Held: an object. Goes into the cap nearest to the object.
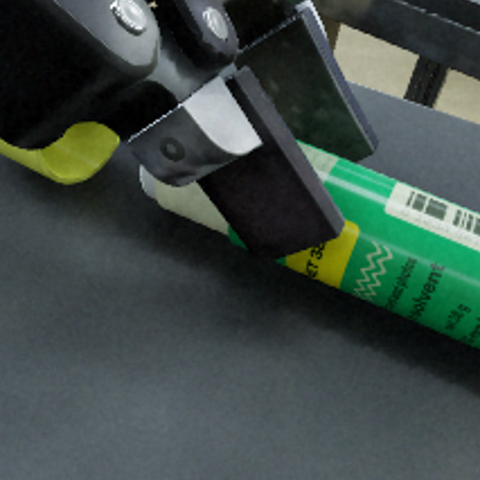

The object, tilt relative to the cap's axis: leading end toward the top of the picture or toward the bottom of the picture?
Down
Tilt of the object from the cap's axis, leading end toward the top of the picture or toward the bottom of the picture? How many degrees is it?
3° down
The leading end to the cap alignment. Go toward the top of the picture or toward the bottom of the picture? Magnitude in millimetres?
3.4 mm down
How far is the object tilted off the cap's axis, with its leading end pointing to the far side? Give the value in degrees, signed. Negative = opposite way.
-3
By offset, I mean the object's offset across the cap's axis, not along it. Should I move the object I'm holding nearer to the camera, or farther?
I should move it nearer.
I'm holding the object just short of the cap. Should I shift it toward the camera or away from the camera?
I should shift it toward the camera.
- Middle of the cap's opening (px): (85, 127)
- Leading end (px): (167, 151)
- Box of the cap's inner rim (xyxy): [40, 70, 122, 178]
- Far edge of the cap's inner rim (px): (116, 141)
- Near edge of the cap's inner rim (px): (46, 109)
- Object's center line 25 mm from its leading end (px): (256, 188)
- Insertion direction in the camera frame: [-0.89, -0.44, 0.14]
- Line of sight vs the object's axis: 65°
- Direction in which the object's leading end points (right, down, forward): [-0.92, -0.39, 0.08]
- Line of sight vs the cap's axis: 53°
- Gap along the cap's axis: 18.9 mm
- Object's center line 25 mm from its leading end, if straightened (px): (252, 192)
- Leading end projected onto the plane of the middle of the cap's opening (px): (106, 122)
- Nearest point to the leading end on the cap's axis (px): (148, 158)
